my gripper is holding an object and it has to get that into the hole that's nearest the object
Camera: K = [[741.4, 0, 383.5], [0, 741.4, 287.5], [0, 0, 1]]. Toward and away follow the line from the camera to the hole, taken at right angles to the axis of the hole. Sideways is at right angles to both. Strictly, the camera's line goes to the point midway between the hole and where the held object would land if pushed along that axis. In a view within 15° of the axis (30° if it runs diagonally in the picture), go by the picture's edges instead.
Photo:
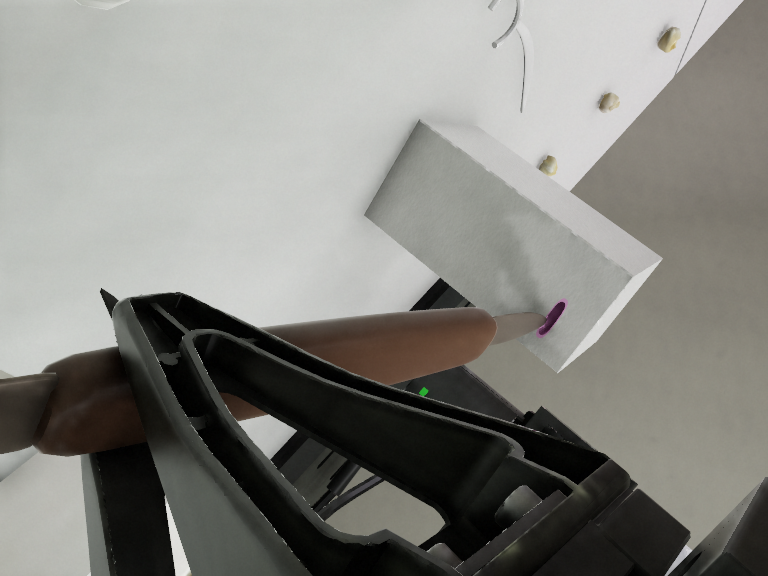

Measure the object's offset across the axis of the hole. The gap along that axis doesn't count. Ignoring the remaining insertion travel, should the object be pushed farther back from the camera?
No.

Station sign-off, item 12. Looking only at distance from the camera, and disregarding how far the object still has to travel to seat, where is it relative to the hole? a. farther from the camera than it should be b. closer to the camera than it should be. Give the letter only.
a

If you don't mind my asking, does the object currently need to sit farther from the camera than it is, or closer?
closer

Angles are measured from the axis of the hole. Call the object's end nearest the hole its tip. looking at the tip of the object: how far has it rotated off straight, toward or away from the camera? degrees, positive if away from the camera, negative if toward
-4°

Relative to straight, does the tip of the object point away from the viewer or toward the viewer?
toward

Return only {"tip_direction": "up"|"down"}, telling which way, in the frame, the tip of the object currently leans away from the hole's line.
{"tip_direction": "down"}

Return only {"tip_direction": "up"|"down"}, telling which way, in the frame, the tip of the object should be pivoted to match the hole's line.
{"tip_direction": "up"}
